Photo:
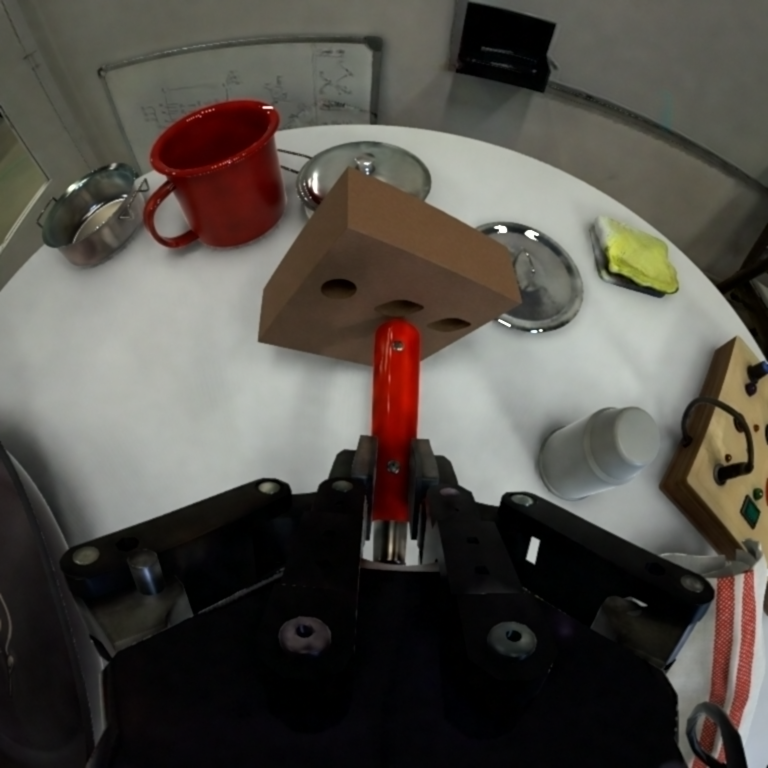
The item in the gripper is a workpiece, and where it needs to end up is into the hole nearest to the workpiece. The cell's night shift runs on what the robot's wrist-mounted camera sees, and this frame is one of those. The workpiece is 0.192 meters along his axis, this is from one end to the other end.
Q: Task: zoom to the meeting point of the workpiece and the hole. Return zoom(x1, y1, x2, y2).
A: zoom(290, 240, 490, 440)
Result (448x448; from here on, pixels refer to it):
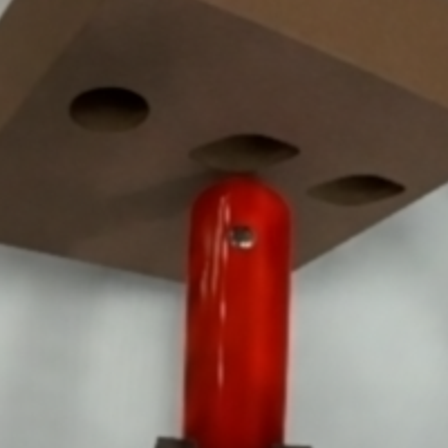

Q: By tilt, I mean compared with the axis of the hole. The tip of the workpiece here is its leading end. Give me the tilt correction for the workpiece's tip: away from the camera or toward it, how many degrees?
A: Toward the camera, 6°

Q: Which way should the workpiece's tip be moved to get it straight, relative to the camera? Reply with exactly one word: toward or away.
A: toward

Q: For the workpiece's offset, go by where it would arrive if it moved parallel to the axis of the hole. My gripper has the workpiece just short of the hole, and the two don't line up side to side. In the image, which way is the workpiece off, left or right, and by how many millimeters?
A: Left, 0.8 mm

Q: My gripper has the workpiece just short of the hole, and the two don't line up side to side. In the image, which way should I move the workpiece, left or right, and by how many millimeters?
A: Right, 0.8 mm

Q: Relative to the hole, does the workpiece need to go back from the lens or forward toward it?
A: Forward toward the lens, 8.8 mm.

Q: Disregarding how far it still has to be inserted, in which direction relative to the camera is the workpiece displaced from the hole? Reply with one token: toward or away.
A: away
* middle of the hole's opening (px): [244, 153]
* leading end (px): [242, 182]
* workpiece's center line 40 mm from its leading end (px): [235, 367]
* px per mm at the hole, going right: 5.3
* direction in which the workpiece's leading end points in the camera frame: [0.05, -0.89, 0.45]
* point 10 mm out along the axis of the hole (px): [247, 198]
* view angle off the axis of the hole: 58°
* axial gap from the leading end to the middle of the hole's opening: 1.4 mm
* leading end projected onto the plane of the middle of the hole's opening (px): [241, 176]
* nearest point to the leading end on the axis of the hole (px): [244, 159]
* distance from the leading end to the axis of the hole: 8.8 mm
